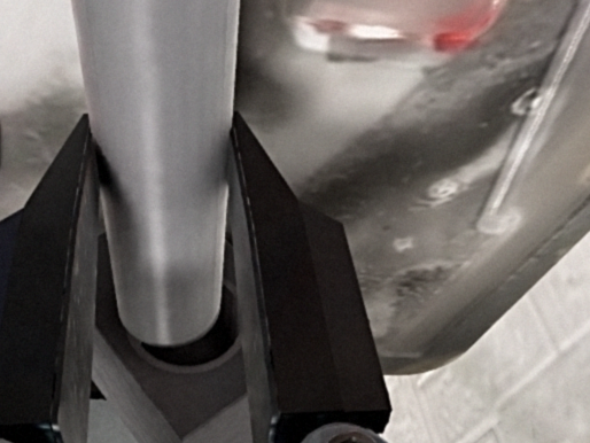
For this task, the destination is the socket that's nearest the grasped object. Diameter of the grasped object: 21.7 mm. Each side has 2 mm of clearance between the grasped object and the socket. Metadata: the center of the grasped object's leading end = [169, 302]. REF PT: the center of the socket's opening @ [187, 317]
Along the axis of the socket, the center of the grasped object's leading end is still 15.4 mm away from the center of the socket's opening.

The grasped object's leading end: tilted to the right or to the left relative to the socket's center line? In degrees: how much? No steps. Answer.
0 degrees
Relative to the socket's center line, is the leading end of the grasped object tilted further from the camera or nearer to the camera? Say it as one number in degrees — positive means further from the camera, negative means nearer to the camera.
+1
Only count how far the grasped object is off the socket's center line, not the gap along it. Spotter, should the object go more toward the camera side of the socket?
No
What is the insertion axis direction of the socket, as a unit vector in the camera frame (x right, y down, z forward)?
[-0.03, 0.63, 0.77]
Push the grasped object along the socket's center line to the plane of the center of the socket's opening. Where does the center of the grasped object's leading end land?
[170, 339]
